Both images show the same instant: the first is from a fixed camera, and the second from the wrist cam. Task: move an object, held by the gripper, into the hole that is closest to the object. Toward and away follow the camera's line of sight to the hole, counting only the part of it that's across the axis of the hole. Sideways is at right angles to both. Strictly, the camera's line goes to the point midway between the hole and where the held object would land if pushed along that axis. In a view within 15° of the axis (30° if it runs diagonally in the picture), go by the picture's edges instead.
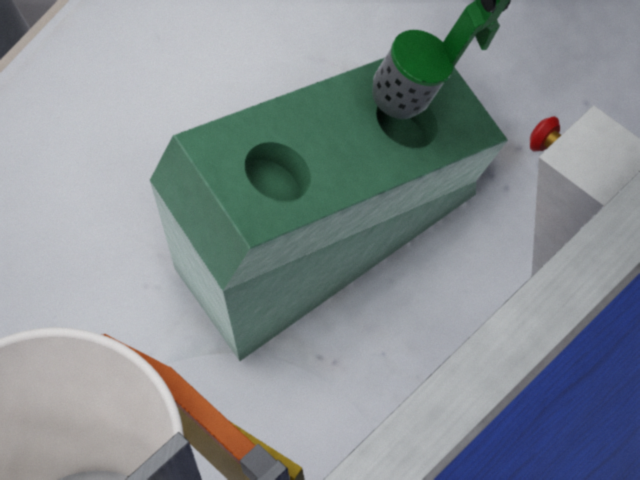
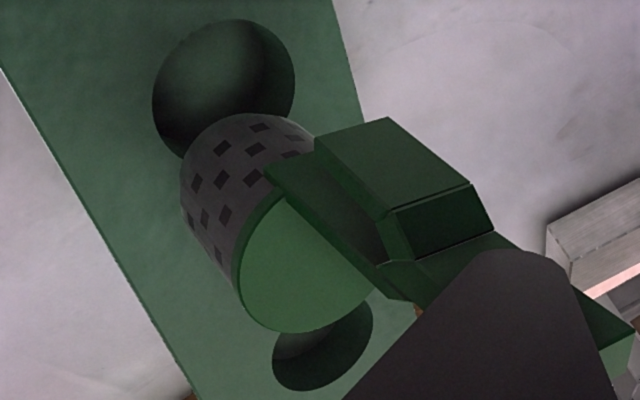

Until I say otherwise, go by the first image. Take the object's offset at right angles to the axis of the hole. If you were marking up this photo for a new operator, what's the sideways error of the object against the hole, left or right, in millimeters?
Left, 8.4 mm
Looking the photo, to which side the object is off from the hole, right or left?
Left
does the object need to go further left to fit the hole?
no
